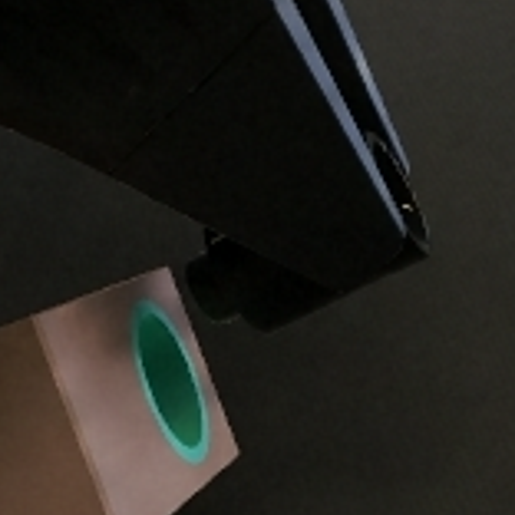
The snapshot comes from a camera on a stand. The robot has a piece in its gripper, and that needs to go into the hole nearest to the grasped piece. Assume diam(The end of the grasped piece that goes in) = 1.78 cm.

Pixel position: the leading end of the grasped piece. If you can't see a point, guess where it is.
[202, 293]
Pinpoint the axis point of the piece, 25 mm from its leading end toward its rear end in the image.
[369, 208]
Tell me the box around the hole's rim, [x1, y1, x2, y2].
[138, 313, 202, 448]
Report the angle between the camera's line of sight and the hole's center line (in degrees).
72°
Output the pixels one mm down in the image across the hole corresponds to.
7.8
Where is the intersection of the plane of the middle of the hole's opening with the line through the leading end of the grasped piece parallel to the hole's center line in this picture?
[156, 310]
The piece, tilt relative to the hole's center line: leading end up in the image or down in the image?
Down
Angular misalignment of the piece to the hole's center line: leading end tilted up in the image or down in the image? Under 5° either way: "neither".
Down
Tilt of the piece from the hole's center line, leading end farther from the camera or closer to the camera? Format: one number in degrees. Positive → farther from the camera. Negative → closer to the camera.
+1
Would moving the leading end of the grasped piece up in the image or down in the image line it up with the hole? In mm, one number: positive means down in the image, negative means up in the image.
+9
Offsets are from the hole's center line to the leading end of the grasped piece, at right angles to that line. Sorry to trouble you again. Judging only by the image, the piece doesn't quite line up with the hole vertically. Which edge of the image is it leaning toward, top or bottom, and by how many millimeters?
Top, 9 mm
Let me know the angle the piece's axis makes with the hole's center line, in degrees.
6°
